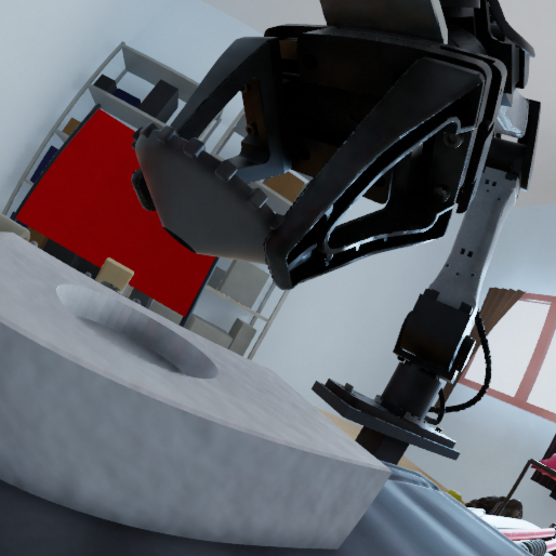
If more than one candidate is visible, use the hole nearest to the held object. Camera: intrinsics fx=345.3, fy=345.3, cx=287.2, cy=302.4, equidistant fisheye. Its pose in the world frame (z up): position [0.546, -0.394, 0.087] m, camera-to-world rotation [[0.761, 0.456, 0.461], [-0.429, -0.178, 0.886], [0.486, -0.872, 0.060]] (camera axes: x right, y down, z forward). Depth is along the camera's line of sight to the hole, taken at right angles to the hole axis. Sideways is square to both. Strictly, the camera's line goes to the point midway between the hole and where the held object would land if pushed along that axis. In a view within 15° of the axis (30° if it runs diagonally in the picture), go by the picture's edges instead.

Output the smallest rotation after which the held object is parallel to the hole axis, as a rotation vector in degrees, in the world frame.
[1, -8, 0]

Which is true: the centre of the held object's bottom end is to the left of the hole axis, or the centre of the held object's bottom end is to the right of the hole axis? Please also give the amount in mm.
1.6 mm left

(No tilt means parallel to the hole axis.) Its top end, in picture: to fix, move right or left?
left

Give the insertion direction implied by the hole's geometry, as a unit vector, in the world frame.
[0.00, 0.00, -1.00]

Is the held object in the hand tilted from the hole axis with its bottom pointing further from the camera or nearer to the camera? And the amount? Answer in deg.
3° nearer

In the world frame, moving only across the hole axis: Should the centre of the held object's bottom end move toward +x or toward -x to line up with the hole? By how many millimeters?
1.5 mm +x

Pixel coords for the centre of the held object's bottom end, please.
(179, 240)

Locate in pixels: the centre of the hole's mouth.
(138, 328)

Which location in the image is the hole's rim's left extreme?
(61, 284)

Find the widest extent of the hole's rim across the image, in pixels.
183

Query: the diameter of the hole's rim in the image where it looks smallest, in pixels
41

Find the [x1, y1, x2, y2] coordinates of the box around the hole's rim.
[56, 284, 218, 378]

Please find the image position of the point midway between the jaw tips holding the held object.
(193, 226)

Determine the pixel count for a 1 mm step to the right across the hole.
3.9

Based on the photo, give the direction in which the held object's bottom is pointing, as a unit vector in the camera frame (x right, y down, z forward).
[-0.58, 0.80, -0.15]

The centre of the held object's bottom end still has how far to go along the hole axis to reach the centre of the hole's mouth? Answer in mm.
24.7 mm

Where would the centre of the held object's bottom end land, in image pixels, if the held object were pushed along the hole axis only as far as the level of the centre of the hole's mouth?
(133, 324)

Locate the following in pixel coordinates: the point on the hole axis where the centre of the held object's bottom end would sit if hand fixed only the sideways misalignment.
(185, 243)

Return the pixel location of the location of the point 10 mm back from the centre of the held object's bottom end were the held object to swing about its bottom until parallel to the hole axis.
(199, 207)

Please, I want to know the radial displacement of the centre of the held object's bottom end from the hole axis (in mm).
2.0
